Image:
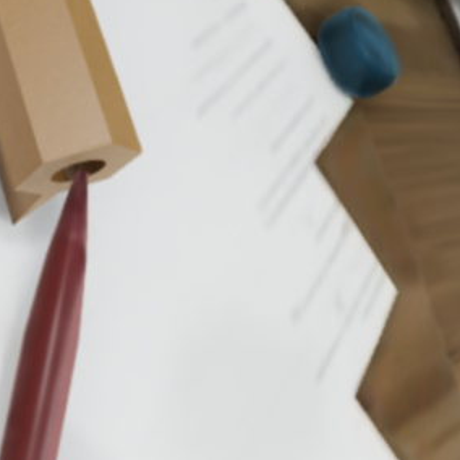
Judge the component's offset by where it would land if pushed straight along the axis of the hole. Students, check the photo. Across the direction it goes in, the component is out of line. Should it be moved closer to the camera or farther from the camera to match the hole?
Farther
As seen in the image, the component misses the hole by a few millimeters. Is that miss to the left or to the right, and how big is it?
To the right, 0.9 mm
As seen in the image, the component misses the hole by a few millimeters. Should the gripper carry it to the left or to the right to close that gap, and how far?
To the left, 0.9 mm
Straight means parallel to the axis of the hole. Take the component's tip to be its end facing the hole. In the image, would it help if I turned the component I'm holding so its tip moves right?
No
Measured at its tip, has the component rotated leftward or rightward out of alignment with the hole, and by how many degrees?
Rightward, 26°
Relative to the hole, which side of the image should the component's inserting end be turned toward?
Left
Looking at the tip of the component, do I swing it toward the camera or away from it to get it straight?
Toward
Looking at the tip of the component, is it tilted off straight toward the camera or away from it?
Away
